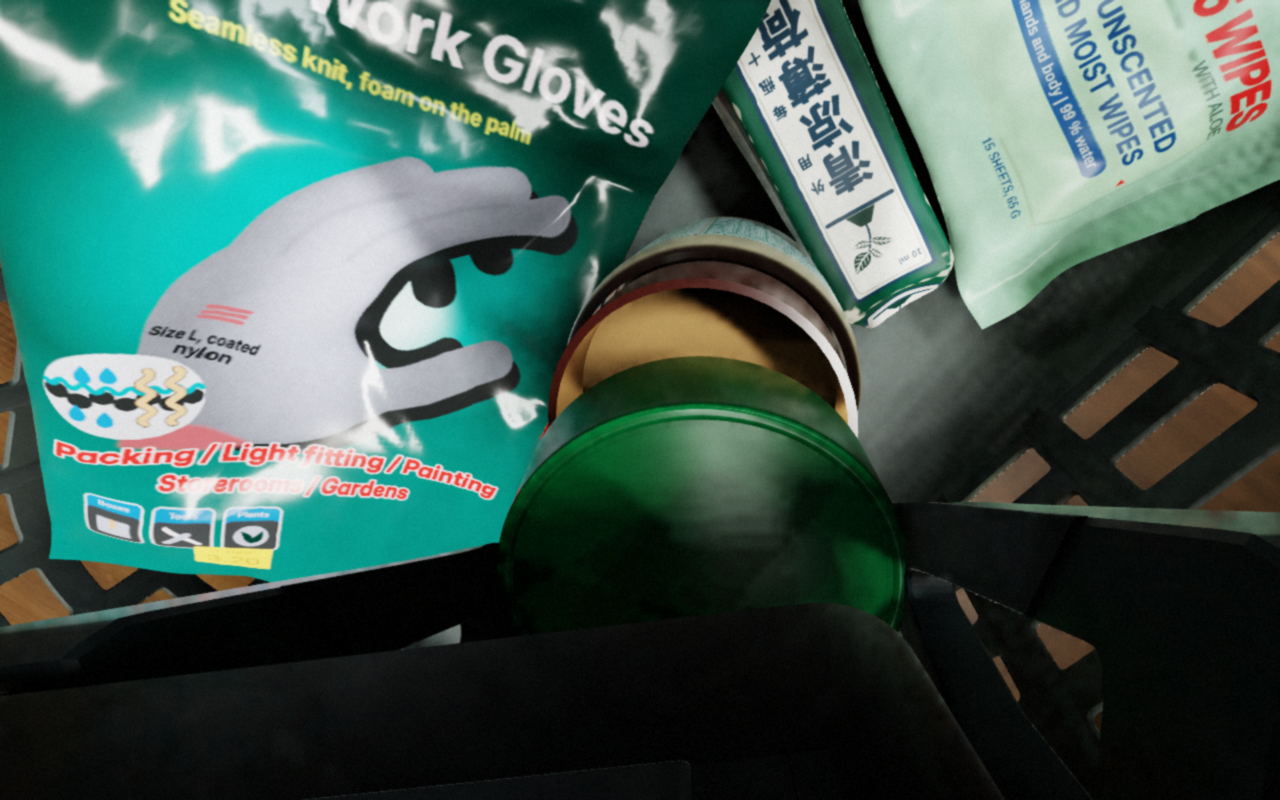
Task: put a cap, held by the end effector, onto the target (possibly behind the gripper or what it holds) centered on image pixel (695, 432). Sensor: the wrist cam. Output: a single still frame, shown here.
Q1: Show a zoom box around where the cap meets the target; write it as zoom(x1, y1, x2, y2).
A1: zoom(280, 0, 1000, 720)
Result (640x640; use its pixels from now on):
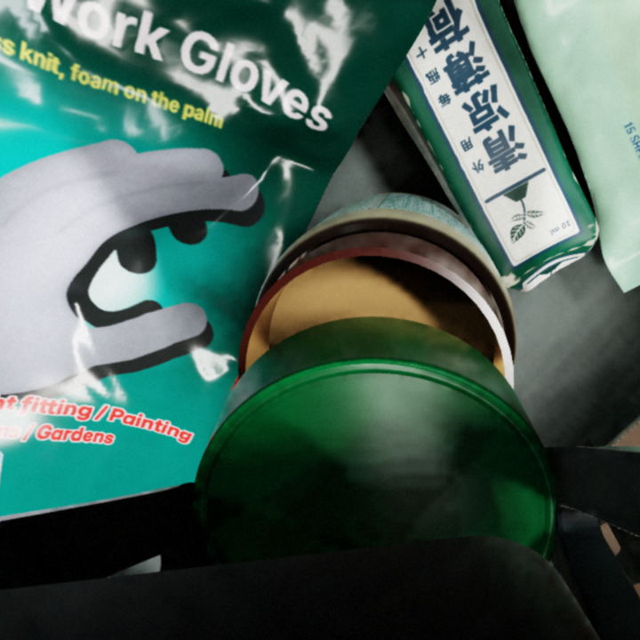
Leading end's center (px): (370, 464)
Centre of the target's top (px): (369, 384)
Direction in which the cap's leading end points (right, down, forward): [0.07, -0.38, 0.92]
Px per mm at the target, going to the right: 4.7
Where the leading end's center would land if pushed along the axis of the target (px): (372, 449)
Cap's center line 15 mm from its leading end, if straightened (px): (362, 507)
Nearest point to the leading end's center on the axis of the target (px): (366, 396)

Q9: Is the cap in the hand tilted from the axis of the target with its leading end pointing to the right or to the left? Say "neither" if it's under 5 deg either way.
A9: Left

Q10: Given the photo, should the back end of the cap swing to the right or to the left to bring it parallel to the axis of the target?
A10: Left

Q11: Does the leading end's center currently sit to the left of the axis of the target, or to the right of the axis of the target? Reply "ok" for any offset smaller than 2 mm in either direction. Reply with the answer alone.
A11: Right

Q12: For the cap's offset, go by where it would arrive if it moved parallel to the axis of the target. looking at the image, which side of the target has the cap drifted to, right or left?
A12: right

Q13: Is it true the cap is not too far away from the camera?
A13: No

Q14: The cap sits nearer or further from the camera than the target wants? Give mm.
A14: Further, 15.8 mm.
